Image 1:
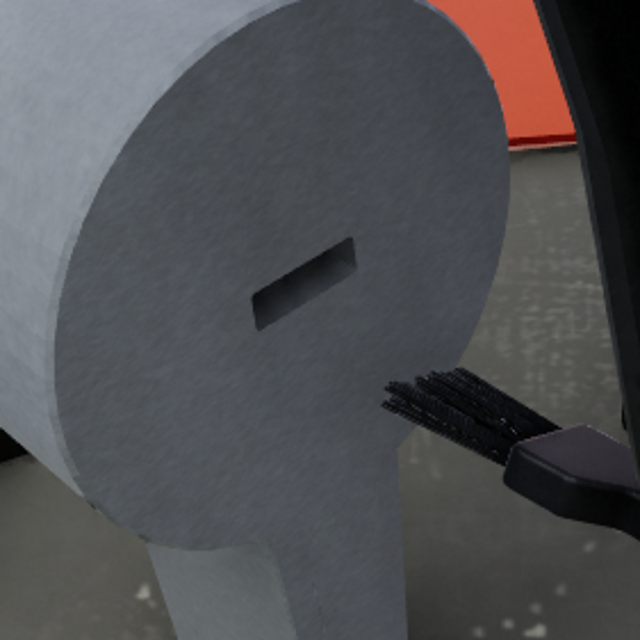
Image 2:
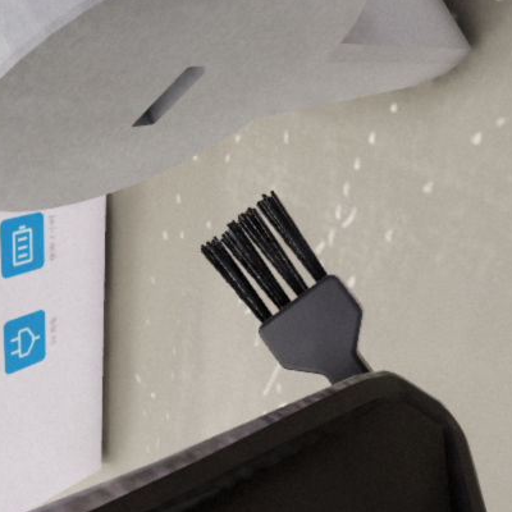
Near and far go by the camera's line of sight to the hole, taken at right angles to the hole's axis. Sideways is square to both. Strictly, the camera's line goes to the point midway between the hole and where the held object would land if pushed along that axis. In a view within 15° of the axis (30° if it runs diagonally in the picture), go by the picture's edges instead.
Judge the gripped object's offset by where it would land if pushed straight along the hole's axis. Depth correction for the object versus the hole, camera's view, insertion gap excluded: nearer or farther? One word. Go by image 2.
nearer

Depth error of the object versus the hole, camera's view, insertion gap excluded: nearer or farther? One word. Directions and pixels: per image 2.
farther

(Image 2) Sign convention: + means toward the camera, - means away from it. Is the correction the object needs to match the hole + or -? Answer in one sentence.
The correction is +.

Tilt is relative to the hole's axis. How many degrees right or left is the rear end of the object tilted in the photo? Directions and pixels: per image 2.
8.0° right.

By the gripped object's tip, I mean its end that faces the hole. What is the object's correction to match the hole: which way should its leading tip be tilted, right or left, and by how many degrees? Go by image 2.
Right, 8.0 degrees
